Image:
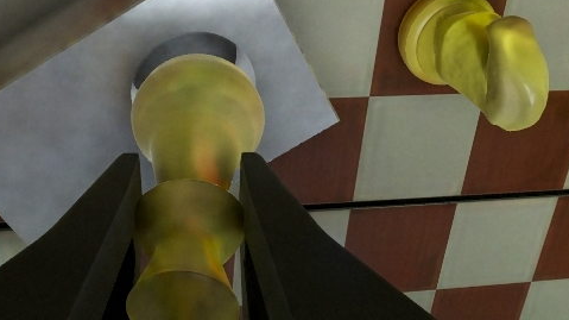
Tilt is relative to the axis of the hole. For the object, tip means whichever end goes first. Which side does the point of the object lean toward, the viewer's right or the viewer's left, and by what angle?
The viewer's right, 14°
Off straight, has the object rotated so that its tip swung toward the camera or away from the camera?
Toward the camera
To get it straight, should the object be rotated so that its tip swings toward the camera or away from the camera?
Away from the camera
